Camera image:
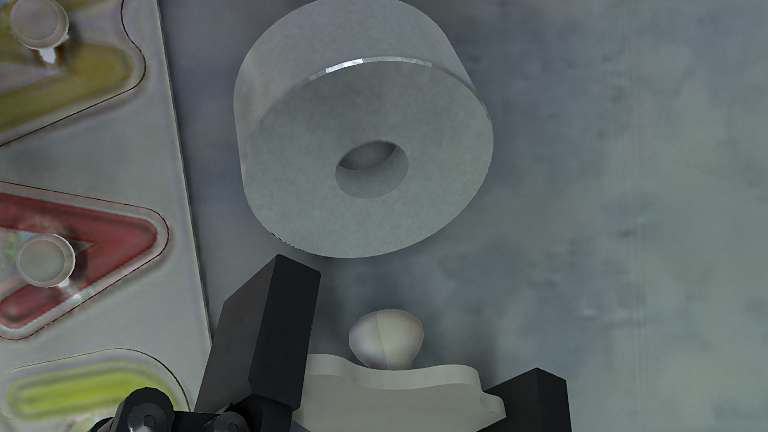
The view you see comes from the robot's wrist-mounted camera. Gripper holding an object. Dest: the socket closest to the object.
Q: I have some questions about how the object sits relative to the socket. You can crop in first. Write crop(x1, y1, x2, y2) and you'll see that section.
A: crop(230, 72, 590, 432)
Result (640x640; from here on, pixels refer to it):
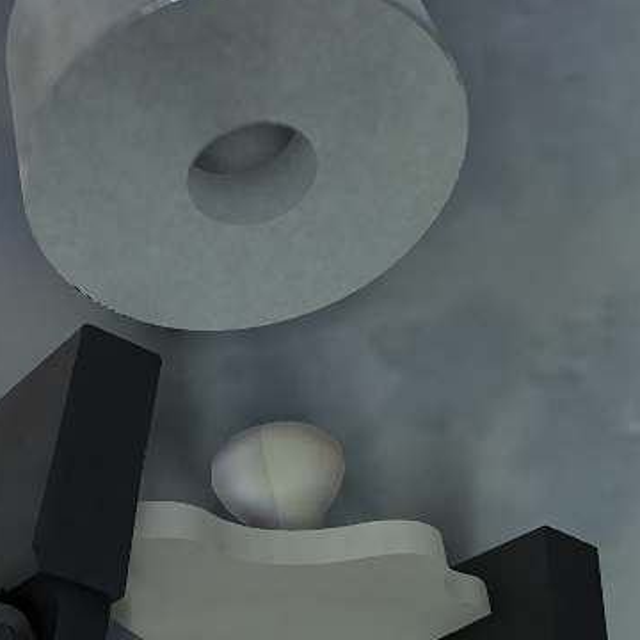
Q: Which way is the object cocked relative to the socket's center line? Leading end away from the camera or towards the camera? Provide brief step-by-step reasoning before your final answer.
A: If it were straight, the object would be seen about 53° from end-on
It's seen about 64° from end-on
Its back end leans 64 - 53 = 11° away from the camera, so its leading end points towards the camera
Answer: towards
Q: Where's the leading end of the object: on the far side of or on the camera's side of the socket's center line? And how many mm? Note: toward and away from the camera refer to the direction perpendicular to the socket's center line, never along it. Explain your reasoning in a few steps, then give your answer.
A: Leading end at [272, 436], socket at [252, 175]
Gap along the axis ≈ 34.3 mm
Pushed straight in, it lands at [207, 202]
Its miss has a component of 12.9 px away from the camera
Scale that way ≈ 6.58 px/mm
Offset = 12.9 / 6.58 = 2.0 mm
Answer: far side, 2.0 mm
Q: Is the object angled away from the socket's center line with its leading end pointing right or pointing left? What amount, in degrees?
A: right, 7 deg
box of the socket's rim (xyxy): [186, 121, 318, 225]
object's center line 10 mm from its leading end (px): [287, 535]
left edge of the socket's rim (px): [188, 194]
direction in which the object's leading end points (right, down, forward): [-0.13, -0.82, 0.55]
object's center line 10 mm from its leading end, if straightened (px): [297, 523]
